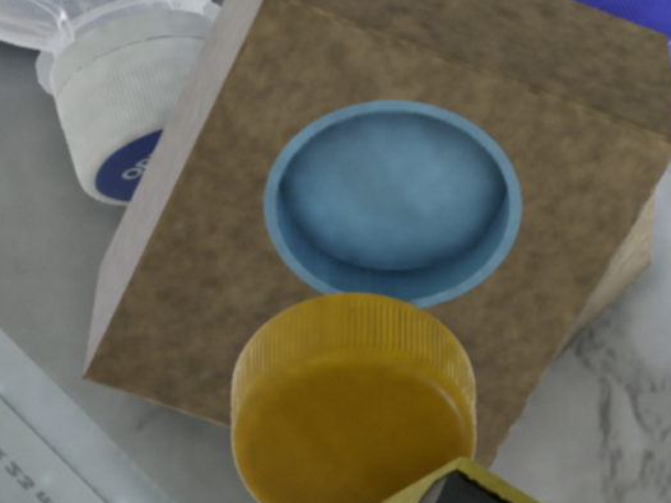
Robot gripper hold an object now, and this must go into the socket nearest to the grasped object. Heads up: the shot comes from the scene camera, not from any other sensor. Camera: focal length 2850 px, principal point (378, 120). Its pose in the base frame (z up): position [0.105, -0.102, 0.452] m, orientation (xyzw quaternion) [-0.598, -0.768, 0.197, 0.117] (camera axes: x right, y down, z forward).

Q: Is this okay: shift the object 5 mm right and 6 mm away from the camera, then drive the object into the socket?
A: No. Swing the object's tail end 3° away from the camera, pivoting on its leading end. Then make that move, and guide it straight in.
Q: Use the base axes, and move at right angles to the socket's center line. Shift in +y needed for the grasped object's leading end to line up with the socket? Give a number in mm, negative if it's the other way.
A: 5
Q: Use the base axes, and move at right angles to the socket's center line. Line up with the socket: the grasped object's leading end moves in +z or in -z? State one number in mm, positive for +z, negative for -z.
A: -5
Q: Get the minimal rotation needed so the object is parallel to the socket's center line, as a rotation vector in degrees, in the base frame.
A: [0, 3, -1]
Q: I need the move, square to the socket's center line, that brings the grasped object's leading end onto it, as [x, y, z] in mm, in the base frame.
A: [1.8, 4.9, -5.3]
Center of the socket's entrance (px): (392, 207)
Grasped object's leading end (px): (353, 392)
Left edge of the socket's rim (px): (275, 205)
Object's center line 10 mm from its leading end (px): (353, 440)
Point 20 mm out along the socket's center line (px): (391, 295)
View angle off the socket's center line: 36°
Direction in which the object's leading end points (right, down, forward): [-0.01, -0.51, 0.86]
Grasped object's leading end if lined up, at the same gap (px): (389, 428)
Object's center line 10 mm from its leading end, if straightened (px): (351, 444)
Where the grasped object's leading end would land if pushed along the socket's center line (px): (359, 173)
